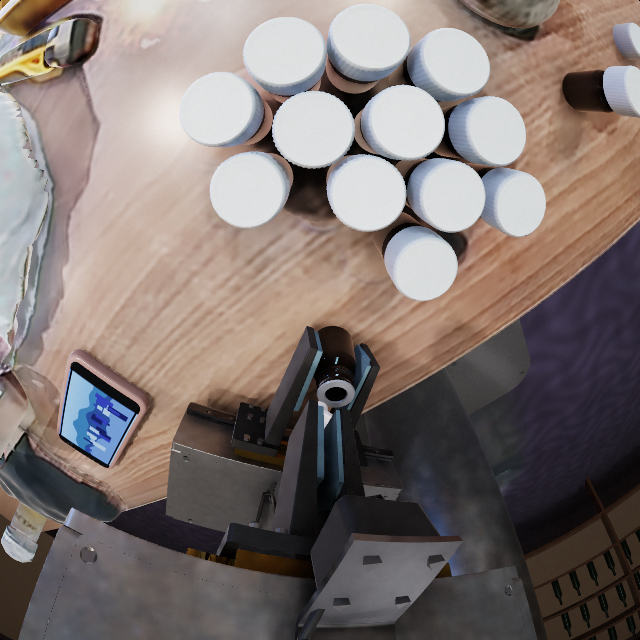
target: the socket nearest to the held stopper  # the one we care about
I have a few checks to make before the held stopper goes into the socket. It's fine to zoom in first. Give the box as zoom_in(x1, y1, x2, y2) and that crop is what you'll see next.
zoom_in(280, 370, 380, 470)
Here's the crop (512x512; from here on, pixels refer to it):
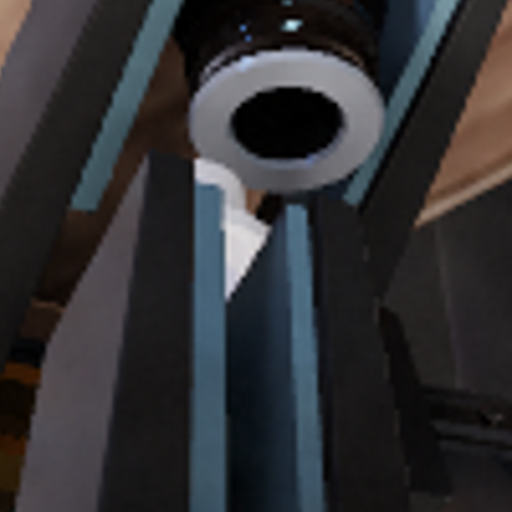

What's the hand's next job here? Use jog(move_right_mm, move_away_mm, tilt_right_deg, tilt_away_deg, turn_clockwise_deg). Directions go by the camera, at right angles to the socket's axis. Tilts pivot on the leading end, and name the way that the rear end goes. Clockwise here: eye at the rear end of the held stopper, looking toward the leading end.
jog(9.4, -6.4, -1, 5, 0)

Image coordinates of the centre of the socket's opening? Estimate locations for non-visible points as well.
[286, 128]

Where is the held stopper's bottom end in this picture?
[193, 197]

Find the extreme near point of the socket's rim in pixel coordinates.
[286, 88]

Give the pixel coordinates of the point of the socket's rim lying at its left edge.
[230, 131]

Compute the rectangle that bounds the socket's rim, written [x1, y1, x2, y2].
[231, 88, 343, 167]

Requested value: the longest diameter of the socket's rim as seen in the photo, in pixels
112 px

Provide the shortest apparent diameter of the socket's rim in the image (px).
78 px

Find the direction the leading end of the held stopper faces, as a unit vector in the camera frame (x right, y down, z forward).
[-0.02, -0.44, 0.90]

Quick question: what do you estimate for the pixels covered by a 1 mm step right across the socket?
10.3

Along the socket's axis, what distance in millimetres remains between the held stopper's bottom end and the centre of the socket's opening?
2.6 mm

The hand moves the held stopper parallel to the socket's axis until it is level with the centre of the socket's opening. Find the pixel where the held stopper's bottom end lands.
[193, 178]

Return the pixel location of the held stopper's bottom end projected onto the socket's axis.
[288, 147]

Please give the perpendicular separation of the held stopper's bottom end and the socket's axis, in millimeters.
11.4 mm
